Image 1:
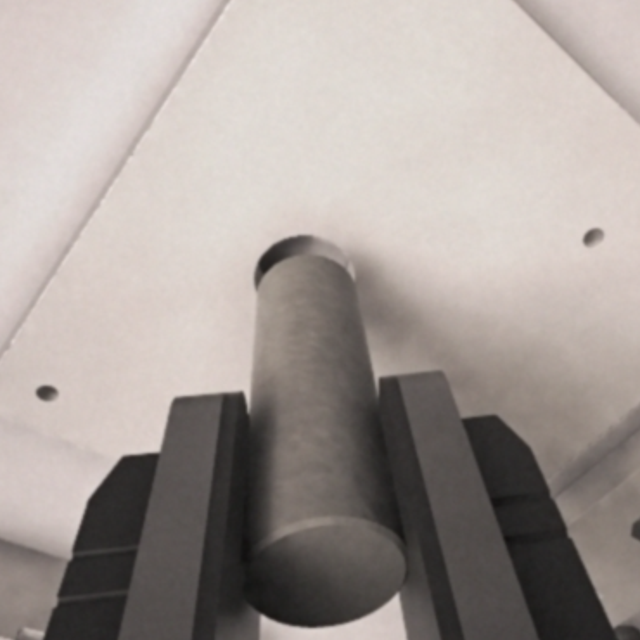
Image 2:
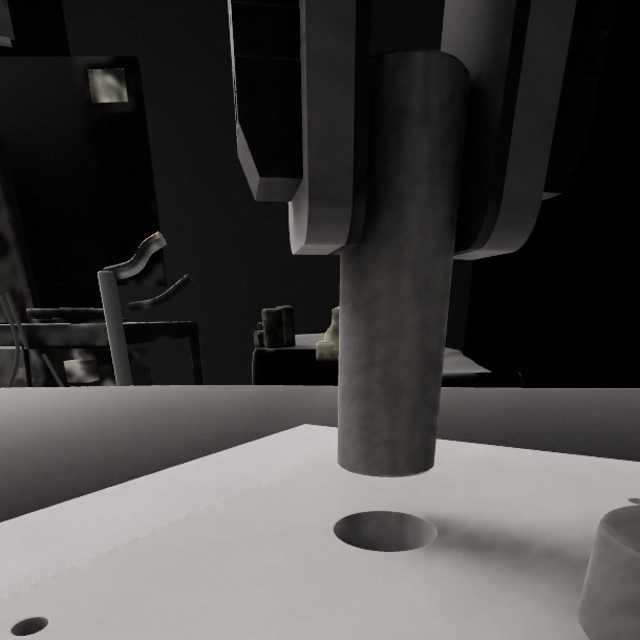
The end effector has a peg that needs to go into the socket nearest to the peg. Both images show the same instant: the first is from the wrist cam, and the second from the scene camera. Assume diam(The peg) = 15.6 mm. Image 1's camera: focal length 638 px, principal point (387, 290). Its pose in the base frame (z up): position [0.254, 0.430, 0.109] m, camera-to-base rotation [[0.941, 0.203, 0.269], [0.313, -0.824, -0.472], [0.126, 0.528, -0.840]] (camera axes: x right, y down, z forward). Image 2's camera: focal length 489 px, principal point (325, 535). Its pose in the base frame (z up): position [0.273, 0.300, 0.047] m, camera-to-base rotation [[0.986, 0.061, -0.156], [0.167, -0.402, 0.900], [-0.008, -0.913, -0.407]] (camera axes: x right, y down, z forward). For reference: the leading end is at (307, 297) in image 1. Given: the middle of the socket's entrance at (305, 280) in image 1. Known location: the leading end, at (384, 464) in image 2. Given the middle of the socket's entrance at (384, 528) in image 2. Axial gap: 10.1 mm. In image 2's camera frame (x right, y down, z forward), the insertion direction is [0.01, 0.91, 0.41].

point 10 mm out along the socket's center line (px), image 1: (306, 312)
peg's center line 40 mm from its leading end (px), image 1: (321, 500)
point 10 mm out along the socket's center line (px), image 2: (387, 470)
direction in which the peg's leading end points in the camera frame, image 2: [0.00, 0.92, 0.39]
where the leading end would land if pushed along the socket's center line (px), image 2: (382, 522)
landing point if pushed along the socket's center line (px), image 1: (306, 265)
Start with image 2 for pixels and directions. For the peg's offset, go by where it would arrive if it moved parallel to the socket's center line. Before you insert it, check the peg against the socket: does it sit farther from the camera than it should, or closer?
Farther
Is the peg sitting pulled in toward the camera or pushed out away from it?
Pushed out away from the camera, 2.9 mm.
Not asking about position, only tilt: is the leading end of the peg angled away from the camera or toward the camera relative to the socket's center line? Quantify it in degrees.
toward, 1°
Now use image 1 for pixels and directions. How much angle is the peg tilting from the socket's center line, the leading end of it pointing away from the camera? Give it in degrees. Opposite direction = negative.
1
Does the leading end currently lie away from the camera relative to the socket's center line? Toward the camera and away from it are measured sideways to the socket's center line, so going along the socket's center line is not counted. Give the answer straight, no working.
no
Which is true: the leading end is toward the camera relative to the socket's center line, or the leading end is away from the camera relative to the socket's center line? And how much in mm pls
toward, 2.9 mm
